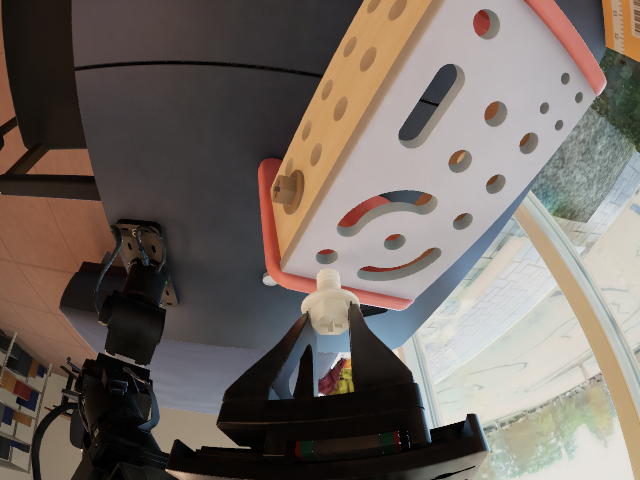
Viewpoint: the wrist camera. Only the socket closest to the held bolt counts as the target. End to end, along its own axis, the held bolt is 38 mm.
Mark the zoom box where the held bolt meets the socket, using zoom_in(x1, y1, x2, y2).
zoom_in(240, 200, 410, 370)
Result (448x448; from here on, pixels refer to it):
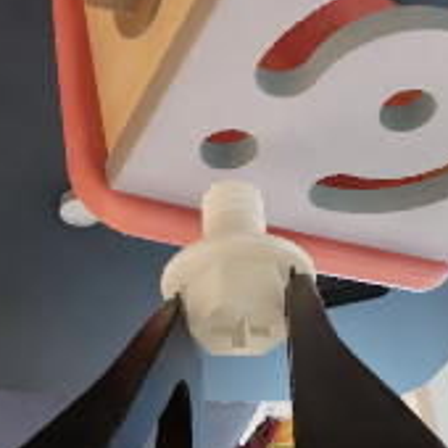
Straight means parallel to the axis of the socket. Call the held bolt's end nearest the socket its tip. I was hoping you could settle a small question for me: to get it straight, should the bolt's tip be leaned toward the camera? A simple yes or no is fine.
Yes
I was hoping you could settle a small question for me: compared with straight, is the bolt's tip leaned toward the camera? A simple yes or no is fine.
No
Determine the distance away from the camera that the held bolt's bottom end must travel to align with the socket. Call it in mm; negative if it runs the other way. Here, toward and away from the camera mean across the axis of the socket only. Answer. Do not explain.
4.9
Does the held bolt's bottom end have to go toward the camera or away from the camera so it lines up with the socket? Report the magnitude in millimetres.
4.9 mm away
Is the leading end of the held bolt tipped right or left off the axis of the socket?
right
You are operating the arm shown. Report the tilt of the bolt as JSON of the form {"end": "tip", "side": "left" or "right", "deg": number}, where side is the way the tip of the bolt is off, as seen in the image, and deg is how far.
{"end": "tip", "side": "right", "deg": 2}
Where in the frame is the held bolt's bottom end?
(232, 194)
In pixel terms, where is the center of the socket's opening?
(228, 150)
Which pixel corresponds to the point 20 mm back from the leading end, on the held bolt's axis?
(238, 261)
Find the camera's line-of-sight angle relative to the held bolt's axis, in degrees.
47
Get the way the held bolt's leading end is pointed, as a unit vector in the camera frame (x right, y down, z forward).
[-0.04, -0.65, 0.76]
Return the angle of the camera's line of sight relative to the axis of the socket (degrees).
49
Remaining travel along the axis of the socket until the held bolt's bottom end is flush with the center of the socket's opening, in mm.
18.2 mm
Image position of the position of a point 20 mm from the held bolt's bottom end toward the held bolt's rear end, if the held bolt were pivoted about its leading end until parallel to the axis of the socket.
(241, 265)
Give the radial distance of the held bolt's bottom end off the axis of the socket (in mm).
4.9
